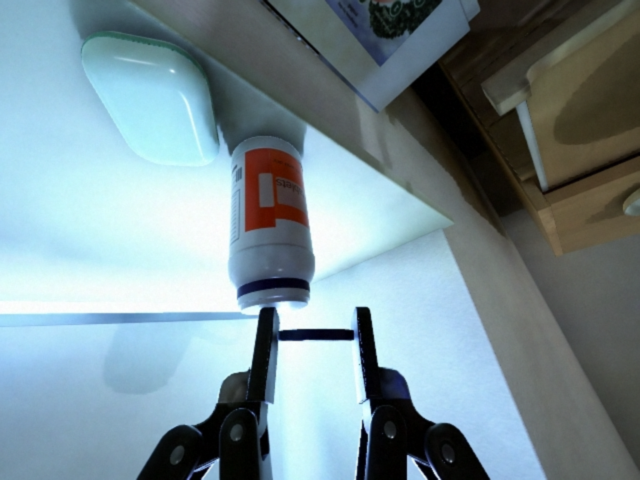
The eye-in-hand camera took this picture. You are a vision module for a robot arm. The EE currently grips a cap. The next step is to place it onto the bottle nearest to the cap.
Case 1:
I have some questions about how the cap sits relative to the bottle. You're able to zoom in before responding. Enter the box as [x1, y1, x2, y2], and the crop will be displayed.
[150, 220, 410, 480]
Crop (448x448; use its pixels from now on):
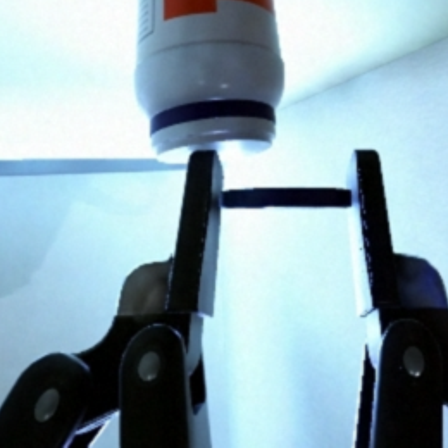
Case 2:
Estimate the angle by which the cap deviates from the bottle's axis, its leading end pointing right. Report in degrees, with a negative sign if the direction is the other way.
+8
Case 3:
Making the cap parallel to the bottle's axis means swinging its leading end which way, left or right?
Left
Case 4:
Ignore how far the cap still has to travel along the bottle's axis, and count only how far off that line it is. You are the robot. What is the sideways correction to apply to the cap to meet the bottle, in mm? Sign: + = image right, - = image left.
-20.3 mm
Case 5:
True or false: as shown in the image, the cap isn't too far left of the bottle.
True
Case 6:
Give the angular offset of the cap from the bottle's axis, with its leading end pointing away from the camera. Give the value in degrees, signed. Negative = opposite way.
-2
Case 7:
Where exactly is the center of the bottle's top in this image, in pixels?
[216, 153]
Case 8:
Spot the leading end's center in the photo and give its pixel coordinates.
[287, 190]
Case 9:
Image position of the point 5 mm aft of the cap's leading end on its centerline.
[287, 209]
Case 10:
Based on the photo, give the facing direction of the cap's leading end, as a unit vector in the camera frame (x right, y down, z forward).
[0.00, -0.91, 0.42]
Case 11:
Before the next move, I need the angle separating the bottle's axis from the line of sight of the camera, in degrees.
80°
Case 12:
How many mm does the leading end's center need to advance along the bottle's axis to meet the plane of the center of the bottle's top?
13.6 mm
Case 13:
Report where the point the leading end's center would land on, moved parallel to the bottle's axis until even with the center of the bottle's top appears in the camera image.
[281, 144]
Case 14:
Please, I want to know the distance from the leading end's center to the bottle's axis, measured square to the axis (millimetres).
20.4 mm
